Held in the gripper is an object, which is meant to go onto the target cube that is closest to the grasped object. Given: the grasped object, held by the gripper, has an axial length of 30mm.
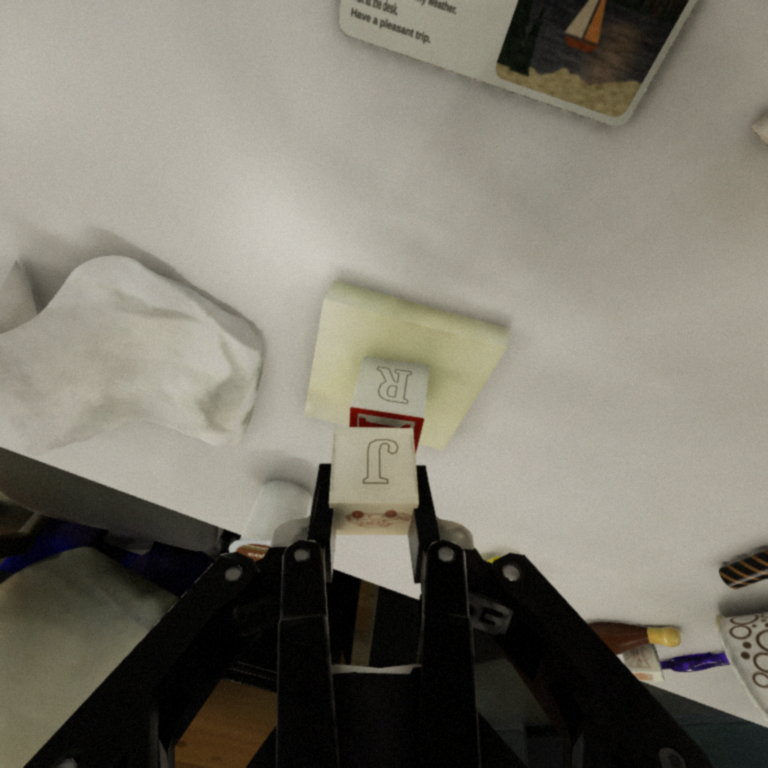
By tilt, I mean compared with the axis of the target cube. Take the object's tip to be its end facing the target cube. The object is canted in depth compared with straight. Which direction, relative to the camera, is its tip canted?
Toward the camera
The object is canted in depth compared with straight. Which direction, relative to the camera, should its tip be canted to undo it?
Away from the camera
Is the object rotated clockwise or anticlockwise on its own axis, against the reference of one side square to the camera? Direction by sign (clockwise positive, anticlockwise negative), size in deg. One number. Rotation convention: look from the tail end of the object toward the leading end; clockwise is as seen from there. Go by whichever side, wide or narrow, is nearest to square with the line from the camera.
2
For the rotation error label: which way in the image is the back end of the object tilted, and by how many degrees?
Right, 9°
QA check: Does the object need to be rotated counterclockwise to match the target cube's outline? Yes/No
No
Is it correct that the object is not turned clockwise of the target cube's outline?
Yes
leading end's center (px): [372, 446]
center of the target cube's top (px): [383, 435]
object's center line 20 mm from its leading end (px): [372, 492]
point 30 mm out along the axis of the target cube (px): [372, 500]
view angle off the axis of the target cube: 52°
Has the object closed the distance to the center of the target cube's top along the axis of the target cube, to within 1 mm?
no
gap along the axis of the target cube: 6 mm
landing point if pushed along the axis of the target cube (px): [374, 434]
